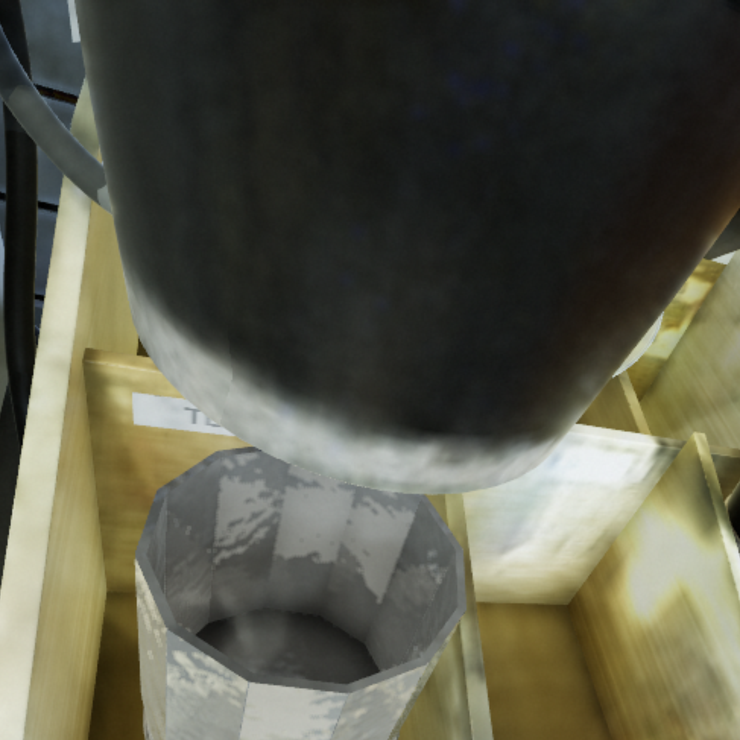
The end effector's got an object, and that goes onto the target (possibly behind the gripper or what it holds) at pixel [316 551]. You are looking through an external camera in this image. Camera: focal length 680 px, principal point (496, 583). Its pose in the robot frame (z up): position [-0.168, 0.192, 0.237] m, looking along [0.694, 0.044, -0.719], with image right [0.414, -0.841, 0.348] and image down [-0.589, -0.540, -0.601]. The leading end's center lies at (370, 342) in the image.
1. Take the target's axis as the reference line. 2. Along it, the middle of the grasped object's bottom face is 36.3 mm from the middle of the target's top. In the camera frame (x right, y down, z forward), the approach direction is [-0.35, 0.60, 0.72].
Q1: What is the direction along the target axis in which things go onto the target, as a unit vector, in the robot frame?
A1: [0.00, 0.00, -1.00]
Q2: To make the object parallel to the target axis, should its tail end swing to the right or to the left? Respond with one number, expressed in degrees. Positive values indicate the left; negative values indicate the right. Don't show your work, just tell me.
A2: 1
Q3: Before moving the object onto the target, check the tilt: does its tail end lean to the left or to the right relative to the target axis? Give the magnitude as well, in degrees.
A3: 1 deg right
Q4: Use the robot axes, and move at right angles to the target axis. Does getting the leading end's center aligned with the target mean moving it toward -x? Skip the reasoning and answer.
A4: Yes
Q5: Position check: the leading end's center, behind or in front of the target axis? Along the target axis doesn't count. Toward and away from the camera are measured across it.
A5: Behind
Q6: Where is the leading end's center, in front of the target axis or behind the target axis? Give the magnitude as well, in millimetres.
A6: 2.2 mm behind
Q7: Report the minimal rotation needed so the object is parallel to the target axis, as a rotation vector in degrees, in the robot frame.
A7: [-1, -1, 0]
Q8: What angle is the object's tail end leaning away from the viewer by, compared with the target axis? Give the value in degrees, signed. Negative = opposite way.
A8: 0
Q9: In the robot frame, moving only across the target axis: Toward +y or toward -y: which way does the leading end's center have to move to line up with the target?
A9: -y
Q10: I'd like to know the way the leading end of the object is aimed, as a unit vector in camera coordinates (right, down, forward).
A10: [-0.37, 0.60, 0.71]
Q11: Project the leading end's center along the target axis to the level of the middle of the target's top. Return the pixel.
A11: (320, 541)
